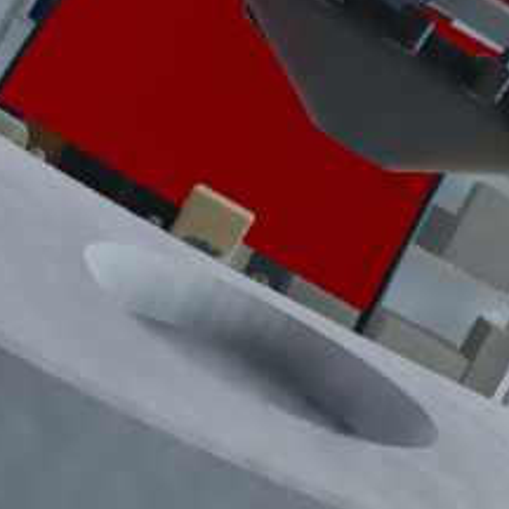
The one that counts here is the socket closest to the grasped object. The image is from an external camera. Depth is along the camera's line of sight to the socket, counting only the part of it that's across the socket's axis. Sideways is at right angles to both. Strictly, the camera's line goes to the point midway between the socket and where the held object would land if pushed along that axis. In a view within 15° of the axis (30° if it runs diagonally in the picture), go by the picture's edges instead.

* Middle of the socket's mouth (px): (264, 338)
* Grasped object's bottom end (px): (353, 146)
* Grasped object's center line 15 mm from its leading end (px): (422, 38)
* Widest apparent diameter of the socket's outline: 399 px
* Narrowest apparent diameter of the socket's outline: 90 px
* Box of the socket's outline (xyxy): [85, 241, 438, 448]
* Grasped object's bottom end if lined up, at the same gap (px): (365, 153)
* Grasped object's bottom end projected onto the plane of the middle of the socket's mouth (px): (253, 330)
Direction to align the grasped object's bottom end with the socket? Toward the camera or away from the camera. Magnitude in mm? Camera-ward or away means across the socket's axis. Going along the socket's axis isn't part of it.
Toward, 1.1 mm
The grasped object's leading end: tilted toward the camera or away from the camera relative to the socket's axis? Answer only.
Away
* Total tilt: 9°
